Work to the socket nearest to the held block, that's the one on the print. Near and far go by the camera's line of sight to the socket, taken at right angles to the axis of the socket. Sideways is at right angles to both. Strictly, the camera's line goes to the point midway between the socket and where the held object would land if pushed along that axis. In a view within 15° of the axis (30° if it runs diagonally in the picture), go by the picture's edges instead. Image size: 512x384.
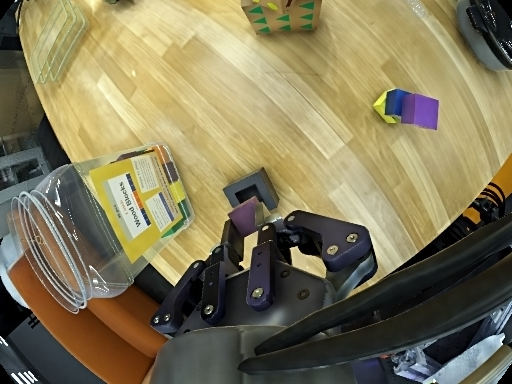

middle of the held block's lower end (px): (250, 213)
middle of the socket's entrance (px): (250, 199)
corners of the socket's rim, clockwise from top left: (234, 193), (255, 183), (266, 204), (245, 213)
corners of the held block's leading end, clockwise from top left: (233, 208), (255, 195), (268, 217), (246, 229)
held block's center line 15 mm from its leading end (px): (248, 216)
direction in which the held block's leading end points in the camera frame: [0.10, -0.14, 0.99]
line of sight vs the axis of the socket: 24°
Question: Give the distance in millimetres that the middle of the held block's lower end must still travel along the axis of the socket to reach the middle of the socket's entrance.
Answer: Hard to tell at this size: probably 23 to 47 mm. A closer look would help.
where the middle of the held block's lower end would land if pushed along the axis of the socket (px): (256, 202)
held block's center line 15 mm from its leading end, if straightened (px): (247, 219)
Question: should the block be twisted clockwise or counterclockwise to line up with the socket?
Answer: clockwise
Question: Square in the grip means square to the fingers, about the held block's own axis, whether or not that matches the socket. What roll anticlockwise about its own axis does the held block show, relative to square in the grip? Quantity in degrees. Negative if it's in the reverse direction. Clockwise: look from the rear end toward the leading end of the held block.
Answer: 0
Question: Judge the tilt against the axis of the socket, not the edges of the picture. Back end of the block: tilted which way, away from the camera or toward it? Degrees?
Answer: Toward the camera, 12°
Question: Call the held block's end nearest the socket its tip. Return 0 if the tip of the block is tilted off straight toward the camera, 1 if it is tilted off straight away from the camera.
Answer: 1
